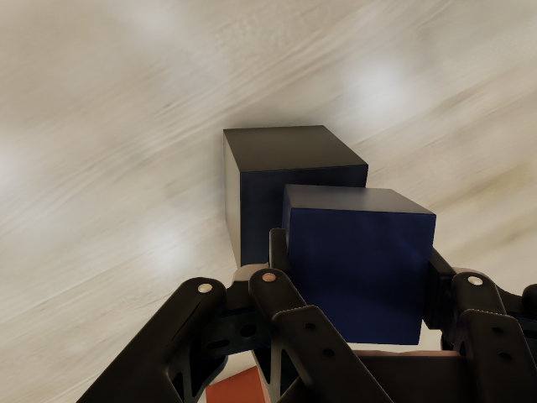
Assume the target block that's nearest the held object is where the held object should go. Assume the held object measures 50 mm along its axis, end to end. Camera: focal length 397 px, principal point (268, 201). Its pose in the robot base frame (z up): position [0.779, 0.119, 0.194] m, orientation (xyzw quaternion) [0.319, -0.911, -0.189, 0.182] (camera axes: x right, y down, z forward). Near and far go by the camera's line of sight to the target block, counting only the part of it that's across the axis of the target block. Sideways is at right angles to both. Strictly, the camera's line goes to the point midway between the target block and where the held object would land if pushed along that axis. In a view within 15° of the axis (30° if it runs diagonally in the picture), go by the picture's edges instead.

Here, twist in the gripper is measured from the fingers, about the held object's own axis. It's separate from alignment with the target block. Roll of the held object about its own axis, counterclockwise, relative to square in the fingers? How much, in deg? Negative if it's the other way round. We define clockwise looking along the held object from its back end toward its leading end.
-2
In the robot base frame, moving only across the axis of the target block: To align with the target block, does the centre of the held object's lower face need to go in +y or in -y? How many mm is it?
10.2 mm +y
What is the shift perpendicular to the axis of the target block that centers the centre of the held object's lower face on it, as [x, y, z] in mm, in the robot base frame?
[2.0, 10.2, 0.0]
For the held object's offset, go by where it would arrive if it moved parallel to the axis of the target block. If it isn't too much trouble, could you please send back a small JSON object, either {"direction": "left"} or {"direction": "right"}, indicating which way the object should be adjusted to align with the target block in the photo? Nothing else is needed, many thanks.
{"direction": "left"}
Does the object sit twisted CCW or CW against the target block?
It sits twisted 3° CW.
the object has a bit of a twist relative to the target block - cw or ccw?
cw
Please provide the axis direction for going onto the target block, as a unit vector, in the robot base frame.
[0.00, 0.00, -1.00]
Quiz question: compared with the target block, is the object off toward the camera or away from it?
Toward it
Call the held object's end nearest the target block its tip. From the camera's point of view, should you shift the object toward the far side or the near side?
The far side
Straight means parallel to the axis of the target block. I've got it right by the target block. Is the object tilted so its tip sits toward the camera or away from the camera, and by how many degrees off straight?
Tip away from the camera, 20°
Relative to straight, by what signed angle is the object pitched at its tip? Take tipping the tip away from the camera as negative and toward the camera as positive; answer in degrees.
-20°
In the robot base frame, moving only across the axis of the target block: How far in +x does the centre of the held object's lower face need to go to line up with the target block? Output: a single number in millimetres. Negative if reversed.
+2.0
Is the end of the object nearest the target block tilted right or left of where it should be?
right
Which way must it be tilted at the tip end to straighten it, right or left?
left
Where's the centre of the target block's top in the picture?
(302, 226)
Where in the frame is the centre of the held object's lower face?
(333, 237)
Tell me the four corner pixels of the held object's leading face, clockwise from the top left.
(284, 183), (391, 188), (380, 288), (278, 284)
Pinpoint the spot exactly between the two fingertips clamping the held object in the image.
(341, 246)
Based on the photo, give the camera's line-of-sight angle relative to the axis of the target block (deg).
36
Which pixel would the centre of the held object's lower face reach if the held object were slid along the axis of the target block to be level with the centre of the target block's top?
(318, 214)
